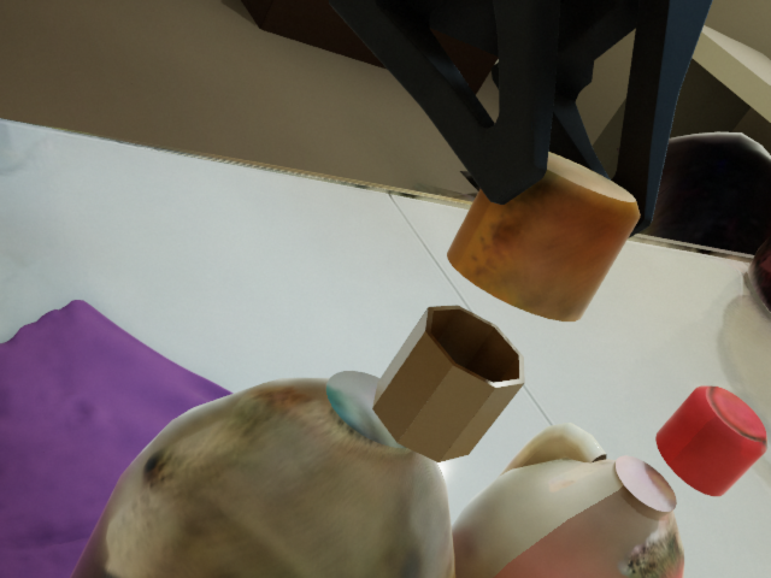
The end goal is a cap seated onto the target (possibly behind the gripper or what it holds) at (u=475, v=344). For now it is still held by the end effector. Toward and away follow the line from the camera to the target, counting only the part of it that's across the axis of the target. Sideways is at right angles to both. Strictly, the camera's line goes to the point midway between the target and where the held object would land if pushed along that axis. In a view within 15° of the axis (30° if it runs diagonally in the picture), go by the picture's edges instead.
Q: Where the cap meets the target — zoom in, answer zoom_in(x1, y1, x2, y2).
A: zoom_in(350, 70, 700, 420)
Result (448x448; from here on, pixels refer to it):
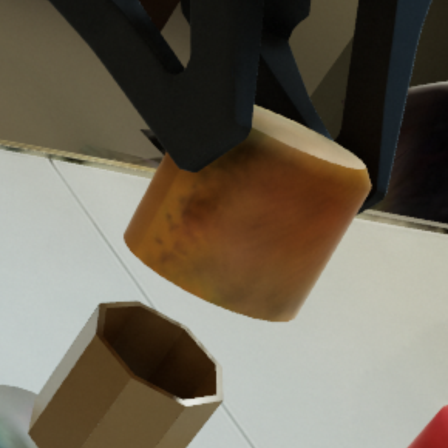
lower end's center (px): (210, 272)
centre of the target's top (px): (160, 350)
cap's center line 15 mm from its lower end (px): (247, 198)
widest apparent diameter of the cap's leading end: 192 px
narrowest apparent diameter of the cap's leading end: 51 px
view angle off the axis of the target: 62°
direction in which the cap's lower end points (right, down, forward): [-0.38, 0.86, 0.33]
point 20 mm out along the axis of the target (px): (219, 269)
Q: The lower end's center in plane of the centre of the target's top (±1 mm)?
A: no
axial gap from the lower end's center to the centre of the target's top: 17 mm
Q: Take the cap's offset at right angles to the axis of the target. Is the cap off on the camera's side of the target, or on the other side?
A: the other side
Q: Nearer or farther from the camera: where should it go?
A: nearer
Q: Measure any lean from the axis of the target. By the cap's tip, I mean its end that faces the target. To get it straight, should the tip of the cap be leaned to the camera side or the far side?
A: Lean it 8° to the far side.
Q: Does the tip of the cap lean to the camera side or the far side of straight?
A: It leans to the camera side, by 8°.
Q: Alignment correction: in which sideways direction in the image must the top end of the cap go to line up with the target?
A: Right
